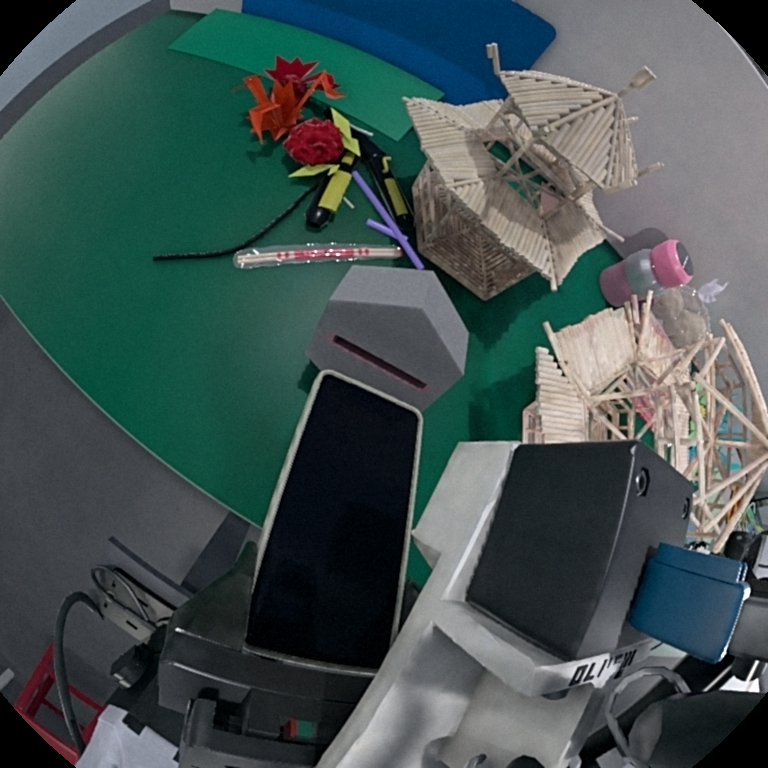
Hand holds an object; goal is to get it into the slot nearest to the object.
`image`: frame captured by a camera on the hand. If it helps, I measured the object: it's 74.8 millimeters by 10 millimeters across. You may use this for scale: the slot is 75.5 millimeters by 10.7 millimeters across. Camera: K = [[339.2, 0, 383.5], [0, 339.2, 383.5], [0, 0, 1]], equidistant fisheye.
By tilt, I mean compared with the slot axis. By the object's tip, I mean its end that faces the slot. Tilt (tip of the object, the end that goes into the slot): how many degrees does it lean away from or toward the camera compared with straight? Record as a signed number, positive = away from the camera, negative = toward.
3°
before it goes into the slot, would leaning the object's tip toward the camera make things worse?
no
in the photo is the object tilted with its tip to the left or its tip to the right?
left
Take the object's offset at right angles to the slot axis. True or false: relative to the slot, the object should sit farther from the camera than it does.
True
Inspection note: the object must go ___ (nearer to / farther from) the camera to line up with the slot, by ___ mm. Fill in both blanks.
Farther from, 4.6 mm
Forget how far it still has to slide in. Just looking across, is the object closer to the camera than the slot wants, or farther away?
closer
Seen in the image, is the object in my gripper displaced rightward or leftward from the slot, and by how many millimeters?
Rightward, 2.2 mm
